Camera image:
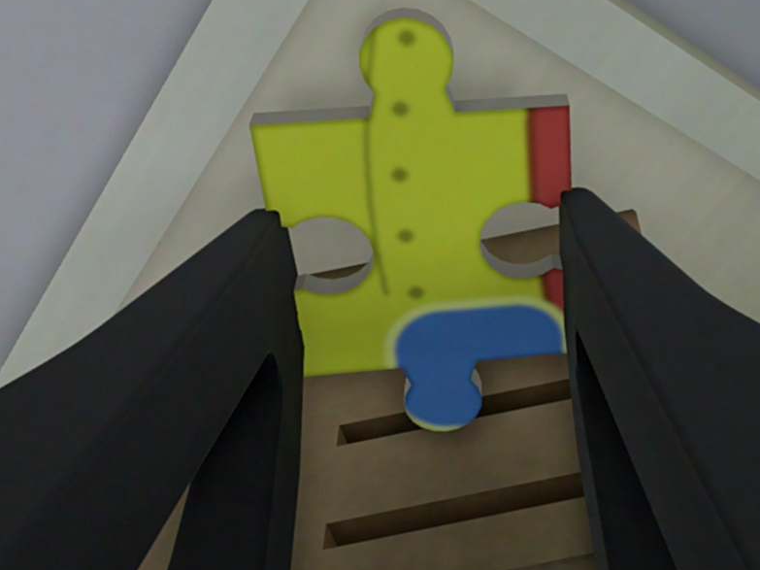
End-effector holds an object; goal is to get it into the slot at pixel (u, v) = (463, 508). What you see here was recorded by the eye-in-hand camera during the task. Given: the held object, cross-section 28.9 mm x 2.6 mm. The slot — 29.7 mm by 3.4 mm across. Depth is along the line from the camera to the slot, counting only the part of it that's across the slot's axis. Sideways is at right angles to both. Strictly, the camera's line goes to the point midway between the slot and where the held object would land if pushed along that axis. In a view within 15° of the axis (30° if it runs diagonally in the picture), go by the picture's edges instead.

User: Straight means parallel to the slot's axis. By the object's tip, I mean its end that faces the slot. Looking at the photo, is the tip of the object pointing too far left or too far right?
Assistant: It's pointing too far left.

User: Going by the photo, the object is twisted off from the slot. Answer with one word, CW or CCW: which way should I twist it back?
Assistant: CW

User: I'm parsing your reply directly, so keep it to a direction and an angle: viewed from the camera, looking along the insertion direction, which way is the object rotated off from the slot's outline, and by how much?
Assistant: counterclockwise 2°

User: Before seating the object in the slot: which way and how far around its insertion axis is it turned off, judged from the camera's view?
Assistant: counterclockwise 2°

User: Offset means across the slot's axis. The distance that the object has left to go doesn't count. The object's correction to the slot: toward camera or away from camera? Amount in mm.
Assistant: Toward camera, 9.7 mm.

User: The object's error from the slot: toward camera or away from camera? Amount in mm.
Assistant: Away from camera, 9.7 mm.

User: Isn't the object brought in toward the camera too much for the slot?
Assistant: No
